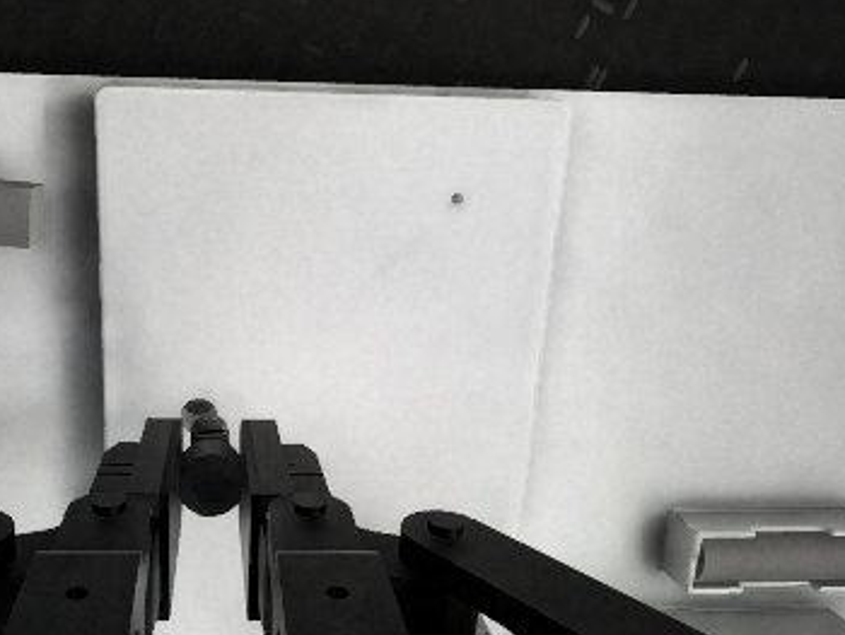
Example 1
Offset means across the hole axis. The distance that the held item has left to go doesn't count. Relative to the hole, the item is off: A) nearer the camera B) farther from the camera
A
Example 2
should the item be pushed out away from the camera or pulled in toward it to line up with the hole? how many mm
pushed out away from the camera, 3 mm
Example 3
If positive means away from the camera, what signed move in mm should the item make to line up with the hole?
+3 mm
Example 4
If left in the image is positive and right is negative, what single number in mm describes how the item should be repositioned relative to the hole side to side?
+3 mm
